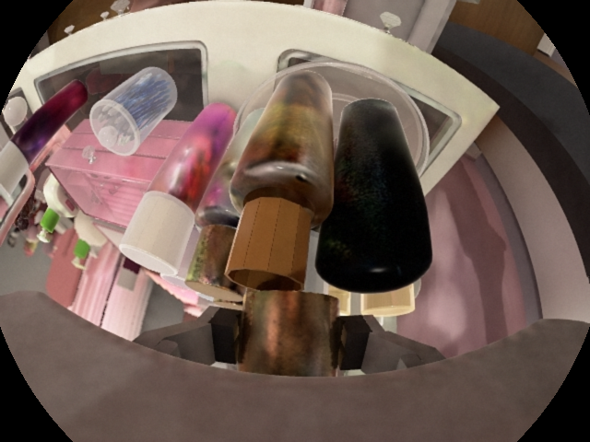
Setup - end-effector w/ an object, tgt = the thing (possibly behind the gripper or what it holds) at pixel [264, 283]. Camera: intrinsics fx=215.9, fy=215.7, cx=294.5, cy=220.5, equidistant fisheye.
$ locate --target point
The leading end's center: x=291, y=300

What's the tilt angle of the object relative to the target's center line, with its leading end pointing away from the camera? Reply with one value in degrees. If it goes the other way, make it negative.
-2
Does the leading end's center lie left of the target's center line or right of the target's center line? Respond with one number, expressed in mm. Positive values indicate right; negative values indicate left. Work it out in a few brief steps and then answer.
Leading end at x=291, y=300, target at x=264, y=283
Gap along the axis ≈ 5.2 mm
Pushed straight on, it lands at x=293, y=288
Its miss has a component of 29.3 px right
Scale that way ≈ 2.38 px/mm
Offset = 29.3 / 2.38 = 12.3 mm
Answer: +12.3
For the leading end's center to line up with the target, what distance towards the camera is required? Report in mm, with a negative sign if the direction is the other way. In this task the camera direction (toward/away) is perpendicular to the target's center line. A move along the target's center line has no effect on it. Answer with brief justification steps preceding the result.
Leading end at x=291, y=300, target at x=264, y=283
Gap along the axis ≈ 5.2 mm
Pushed straight on, it lands at x=293, y=288
Its miss has a component of 1.3 px farther from the camera
Scale that way ≈ 0.61 px/mm
Offset = 1.3 / 0.61 = 2.1 mm
Answer: +2.1
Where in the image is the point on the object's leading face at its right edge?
x=338, y=302
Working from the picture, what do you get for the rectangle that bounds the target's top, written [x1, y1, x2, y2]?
[225, 268, 304, 294]
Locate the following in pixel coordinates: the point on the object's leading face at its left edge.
x=244, y=295
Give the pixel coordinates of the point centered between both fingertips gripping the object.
x=290, y=327
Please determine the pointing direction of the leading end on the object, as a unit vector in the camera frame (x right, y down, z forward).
[0.05, -0.86, 0.52]
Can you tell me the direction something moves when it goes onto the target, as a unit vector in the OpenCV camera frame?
[0.11, -0.83, 0.54]
